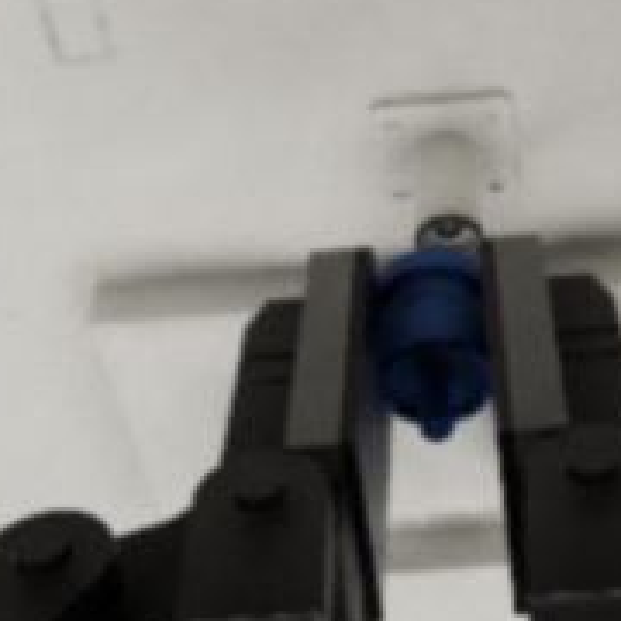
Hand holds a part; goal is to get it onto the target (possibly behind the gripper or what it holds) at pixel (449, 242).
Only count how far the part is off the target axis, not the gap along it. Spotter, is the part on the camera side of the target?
Yes

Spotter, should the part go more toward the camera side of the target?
No

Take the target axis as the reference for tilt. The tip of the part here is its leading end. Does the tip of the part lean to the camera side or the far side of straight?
It leans to the far side, by 8.8°.

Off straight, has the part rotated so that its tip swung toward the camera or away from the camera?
Away from the camera

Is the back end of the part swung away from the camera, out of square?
No

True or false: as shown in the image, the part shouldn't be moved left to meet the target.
True

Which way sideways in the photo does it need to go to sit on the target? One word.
right
